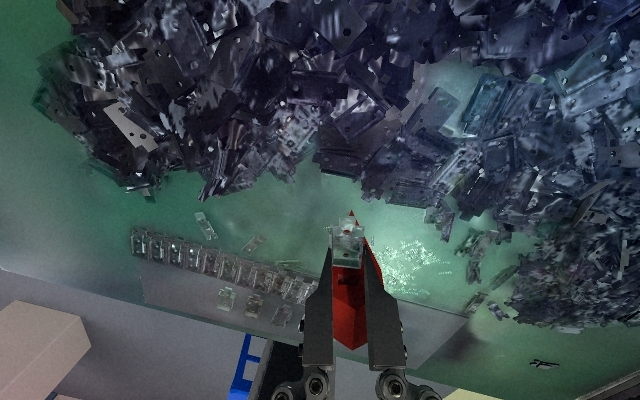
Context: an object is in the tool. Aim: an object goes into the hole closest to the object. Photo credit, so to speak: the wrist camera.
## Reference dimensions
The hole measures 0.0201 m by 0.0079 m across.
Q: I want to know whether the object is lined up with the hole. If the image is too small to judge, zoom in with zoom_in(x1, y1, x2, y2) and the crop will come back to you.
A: zoom_in(280, 180, 420, 320)
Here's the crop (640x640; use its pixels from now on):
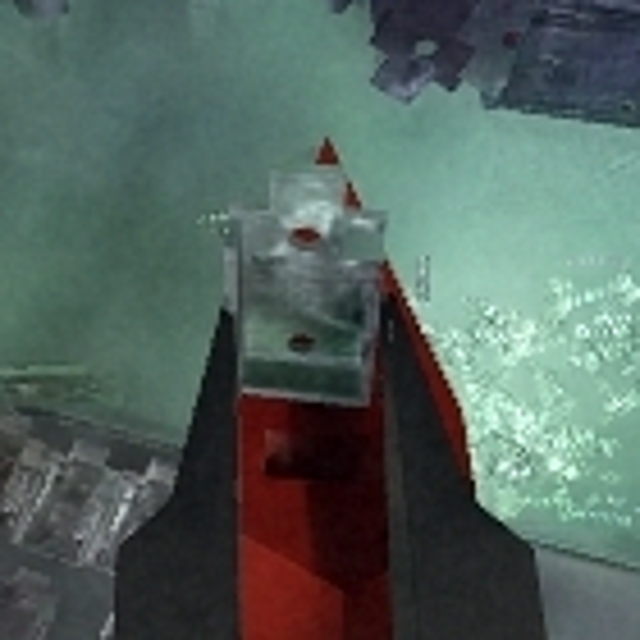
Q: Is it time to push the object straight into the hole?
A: Not yet. Swing the object's tail end 10° away from the viewer, pivoting on its leading end. Turn it 5° anticlockwise, as seen from its tail end. Shift the object 5.5 mm to the right and 5.0 mm toward the viewer. Then guide it straight in.
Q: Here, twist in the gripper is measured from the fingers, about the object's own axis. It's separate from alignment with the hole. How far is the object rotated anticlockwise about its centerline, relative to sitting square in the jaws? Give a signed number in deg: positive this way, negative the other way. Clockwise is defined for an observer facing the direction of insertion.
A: -8
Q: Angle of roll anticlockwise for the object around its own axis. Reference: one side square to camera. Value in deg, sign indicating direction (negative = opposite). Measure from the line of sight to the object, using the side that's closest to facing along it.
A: -4
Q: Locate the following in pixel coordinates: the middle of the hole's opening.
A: (338, 457)
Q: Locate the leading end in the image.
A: (301, 379)
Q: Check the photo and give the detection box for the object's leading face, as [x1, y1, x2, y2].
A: [229, 352, 371, 408]
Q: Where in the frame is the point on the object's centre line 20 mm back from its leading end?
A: (303, 284)
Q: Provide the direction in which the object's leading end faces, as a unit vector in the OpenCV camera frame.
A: [0.05, 0.76, 0.65]
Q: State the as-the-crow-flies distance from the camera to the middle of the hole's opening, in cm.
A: 15.8 cm
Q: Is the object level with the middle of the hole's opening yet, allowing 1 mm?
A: No
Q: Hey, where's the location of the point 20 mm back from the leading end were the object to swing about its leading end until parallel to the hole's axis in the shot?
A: (305, 264)
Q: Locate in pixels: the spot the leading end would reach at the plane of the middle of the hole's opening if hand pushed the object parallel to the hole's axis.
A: (299, 425)
